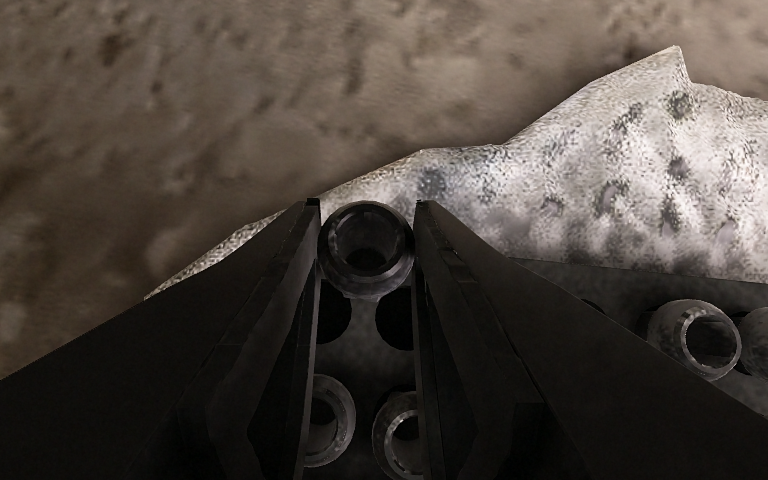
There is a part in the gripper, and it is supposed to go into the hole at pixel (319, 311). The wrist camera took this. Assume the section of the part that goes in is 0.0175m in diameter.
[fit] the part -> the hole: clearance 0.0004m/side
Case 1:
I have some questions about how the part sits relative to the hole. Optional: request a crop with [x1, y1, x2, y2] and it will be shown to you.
[210, 130, 470, 390]
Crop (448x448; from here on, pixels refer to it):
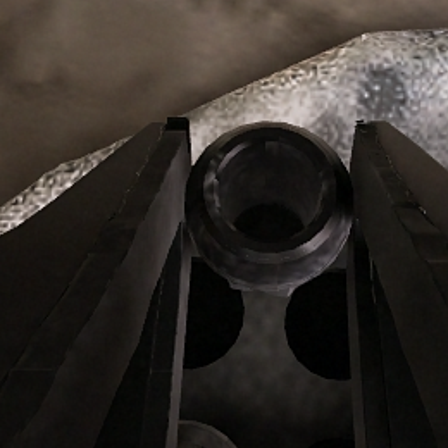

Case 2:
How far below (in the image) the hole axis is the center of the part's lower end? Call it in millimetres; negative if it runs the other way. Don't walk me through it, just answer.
-10

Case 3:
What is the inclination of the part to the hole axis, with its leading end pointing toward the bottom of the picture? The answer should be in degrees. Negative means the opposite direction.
8.1

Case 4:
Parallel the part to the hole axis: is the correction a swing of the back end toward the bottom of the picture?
Yes

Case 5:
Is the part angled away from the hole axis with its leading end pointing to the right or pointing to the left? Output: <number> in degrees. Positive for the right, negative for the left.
-0.3

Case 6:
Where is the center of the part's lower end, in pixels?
(267, 246)

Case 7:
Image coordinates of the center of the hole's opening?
(188, 312)

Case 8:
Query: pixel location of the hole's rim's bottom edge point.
(186, 369)

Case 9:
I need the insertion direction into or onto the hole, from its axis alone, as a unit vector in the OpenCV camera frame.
[-0.05, 0.18, 0.98]

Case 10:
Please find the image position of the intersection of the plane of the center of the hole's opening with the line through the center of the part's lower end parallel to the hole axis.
(267, 252)
